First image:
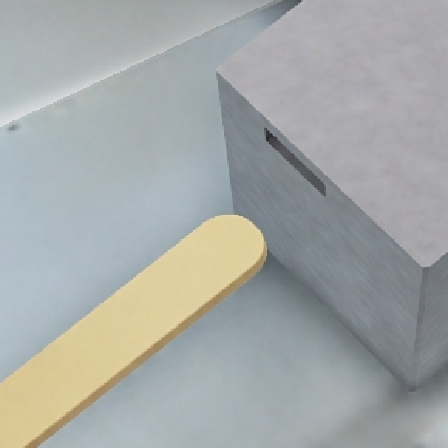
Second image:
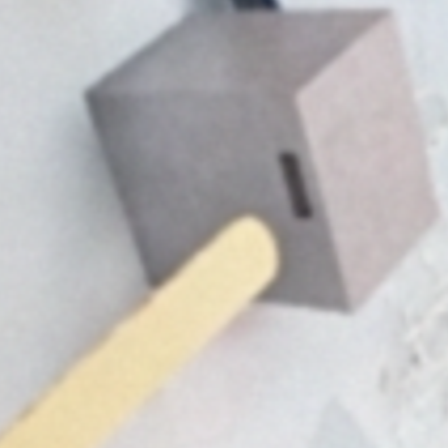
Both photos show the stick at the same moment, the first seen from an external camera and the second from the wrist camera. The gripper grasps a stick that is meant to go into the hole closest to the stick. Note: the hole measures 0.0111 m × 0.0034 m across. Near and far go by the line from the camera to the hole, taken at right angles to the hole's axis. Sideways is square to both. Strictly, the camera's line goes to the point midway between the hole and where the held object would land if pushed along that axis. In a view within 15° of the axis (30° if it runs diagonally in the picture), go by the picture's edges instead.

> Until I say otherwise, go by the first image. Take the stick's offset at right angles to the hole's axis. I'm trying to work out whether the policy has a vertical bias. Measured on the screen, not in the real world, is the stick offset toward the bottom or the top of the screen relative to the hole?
Bottom
